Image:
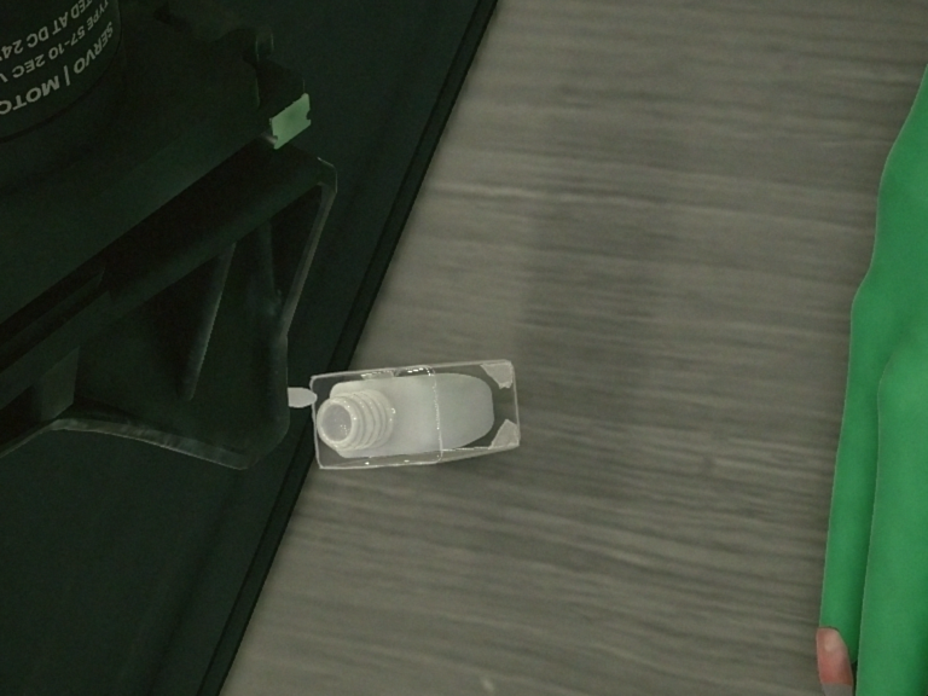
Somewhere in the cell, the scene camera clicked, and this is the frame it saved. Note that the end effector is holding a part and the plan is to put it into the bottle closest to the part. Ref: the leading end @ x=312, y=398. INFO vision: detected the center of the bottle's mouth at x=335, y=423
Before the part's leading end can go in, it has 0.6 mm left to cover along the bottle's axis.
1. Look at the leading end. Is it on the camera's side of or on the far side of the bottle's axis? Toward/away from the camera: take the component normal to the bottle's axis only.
far side

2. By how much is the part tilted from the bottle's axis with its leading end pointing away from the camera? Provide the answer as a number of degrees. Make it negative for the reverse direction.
2

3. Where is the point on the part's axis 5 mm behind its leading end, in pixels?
x=297, y=397

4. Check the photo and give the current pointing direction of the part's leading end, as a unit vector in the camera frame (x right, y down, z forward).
[0.54, 0.05, 0.84]

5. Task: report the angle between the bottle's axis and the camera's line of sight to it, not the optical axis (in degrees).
37°

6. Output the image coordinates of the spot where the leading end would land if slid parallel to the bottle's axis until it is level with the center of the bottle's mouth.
x=313, y=398
